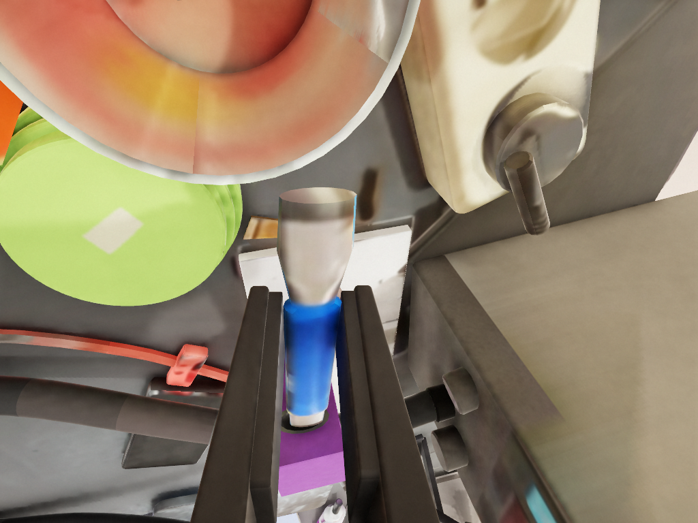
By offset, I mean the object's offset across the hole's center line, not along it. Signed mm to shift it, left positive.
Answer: 1.7 mm
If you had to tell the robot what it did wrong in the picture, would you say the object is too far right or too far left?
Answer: I'd say it's too far right.
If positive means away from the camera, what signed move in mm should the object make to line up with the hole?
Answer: +3.1 mm
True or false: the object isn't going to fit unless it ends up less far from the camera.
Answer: False
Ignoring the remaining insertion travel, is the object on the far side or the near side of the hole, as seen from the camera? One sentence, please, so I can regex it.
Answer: It is on the near side.
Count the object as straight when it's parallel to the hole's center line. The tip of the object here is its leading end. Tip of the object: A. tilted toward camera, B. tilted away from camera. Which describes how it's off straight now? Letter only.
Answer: B
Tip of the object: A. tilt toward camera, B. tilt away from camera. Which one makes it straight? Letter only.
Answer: A
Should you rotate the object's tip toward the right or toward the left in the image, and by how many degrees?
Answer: Toward the right, 4°
